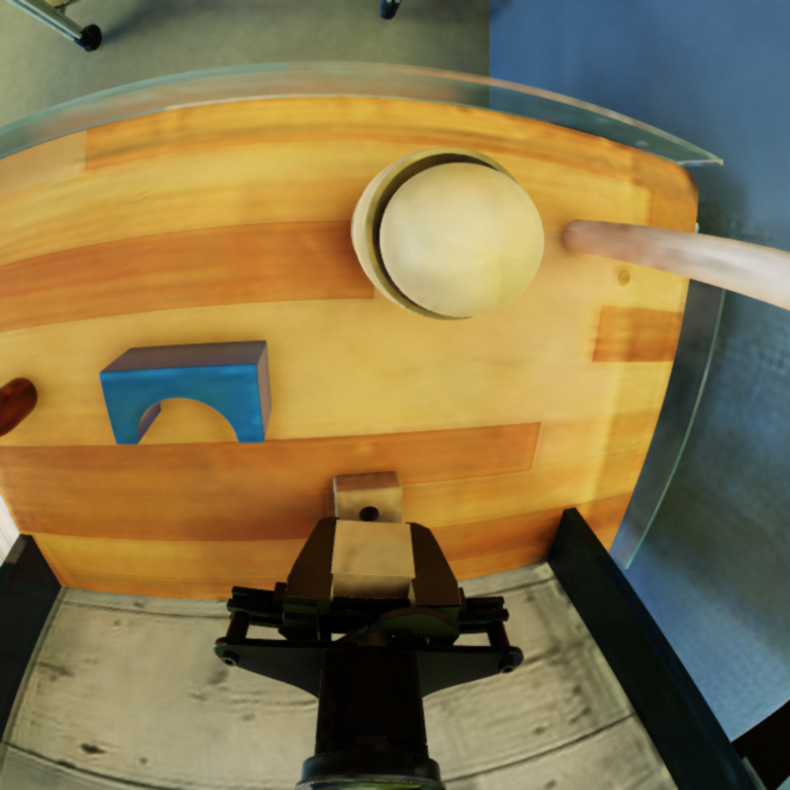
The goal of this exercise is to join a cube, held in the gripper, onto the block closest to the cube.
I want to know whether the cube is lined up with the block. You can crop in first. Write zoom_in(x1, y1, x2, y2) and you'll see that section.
zoom_in(270, 470, 460, 660)
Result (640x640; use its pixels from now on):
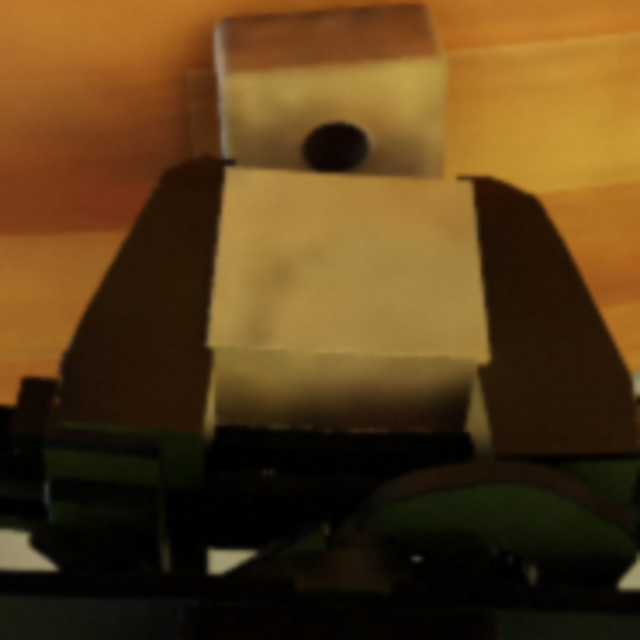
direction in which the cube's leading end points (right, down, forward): [-0.04, -0.41, 0.91]
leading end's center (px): (341, 256)

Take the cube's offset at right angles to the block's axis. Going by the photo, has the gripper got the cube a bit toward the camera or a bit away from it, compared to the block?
A bit away from the camera, 2.4 mm.
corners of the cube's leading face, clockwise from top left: (226, 165), (471, 179), (446, 334), (223, 323)

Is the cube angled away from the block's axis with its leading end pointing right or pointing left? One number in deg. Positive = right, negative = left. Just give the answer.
7.9
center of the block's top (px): (337, 153)
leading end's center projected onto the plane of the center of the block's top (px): (325, 169)
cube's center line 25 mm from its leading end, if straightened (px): (371, 407)
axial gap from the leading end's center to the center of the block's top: 17.1 mm

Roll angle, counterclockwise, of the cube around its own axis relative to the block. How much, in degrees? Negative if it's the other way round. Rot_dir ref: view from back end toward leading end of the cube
-4.4

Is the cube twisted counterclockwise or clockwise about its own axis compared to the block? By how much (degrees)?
clockwise, 4.4 degrees

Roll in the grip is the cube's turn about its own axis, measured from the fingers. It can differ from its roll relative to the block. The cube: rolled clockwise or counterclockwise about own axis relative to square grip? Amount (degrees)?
clockwise, 1.0 degrees

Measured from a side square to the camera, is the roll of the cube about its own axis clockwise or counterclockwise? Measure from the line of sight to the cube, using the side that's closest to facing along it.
clockwise
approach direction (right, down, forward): [-0.18, -0.40, 0.90]
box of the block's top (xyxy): [218, 57, 451, 240]
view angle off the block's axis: 41.3 degrees
